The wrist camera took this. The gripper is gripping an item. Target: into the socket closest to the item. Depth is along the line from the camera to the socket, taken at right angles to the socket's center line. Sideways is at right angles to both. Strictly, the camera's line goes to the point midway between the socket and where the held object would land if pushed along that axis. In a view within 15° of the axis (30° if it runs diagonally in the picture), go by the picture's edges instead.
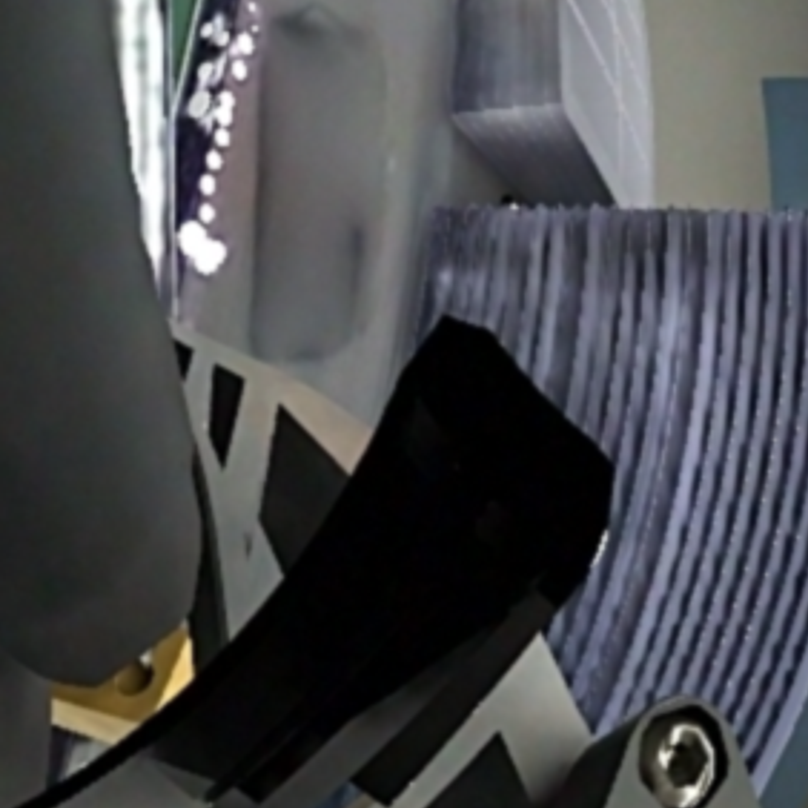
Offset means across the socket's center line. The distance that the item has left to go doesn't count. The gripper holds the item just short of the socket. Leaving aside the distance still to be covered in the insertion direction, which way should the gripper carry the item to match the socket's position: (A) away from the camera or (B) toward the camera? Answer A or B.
A
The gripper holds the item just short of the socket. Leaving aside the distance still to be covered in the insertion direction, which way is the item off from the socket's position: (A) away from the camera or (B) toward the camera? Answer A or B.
B
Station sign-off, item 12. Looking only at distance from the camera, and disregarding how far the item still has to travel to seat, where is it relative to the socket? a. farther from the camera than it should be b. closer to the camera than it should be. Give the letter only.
b
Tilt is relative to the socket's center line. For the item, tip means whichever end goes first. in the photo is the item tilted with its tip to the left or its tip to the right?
left
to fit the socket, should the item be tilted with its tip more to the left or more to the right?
right
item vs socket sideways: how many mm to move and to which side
3 mm, left
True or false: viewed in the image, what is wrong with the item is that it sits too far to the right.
True
